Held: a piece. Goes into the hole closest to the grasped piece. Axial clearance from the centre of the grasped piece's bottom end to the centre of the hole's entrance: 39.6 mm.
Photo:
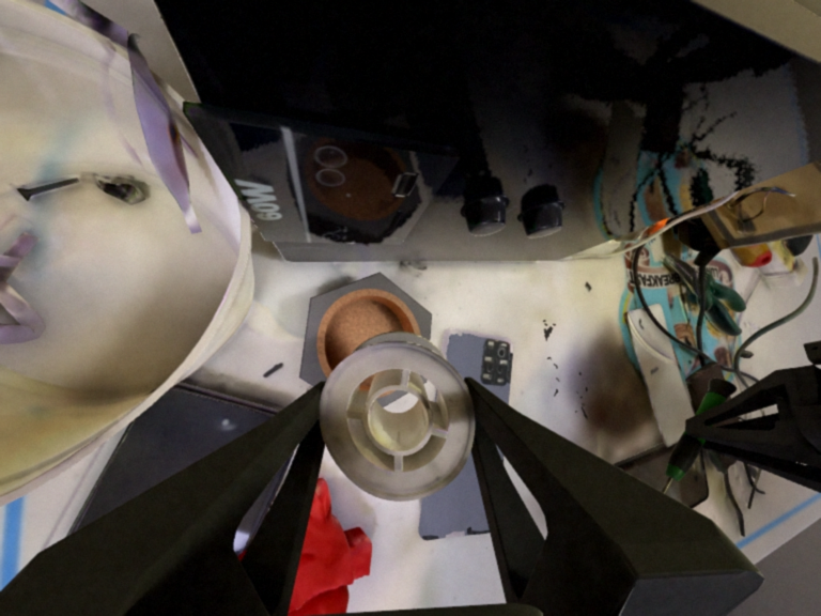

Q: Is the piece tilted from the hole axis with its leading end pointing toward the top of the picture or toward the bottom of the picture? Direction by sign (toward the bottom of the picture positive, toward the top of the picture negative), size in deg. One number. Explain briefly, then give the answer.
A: Leading end at (397, 391)
30 mm back along its center line: (396, 416)
If it were straight, that would be at (422, 408)
The difference has a component of 7.5 px toward the bottom of the picture
At about 2.78 px/mm, that's 7.5 / 2.78 = 2.7 mm
Its tail end leans asin(2.7 / 30) = 5° that way, so its leading end points toward the top of the picture
=> -5
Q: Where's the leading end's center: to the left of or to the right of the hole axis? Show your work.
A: Leading end at (397, 391), hole at (372, 342)
Gap along the axis ≈ 39.6 mm
Pushed straight in, it lands at (378, 379)
Its miss has a component of 6.1 px right
Scale that way ≈ 1.58 px/mm
Offset = 6.1 / 1.58 = 3.9 mm
=> Right
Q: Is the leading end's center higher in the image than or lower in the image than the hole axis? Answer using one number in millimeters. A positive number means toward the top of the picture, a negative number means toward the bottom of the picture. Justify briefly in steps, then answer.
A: Leading end at (397, 391), hole at (372, 342)
Gap along the axis ≈ 39.6 mm
Pushed straight in, it lands at (378, 379)
Its miss has a component of 36.5 px toward the bottom of the picture
Scale that way ≈ 1.63 px/mm
Offset = 36.5 / 1.63 = 22.4 mm
=> -22.4
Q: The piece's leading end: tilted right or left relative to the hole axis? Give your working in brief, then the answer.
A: Leading end at (397, 391)
30 mm back along its center line: (396, 416)
If it were straight, that would be at (422, 408)
The difference has a component of 24.4 px left
At about 2.53 px/mm, that's 24.4 / 2.53 = 9.6 mm
Its tail end leans asin(9.6 / 30) = 19° that way, so its leading end points right
=> Right
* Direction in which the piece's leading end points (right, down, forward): [-0.03, 0.01, 1.00]
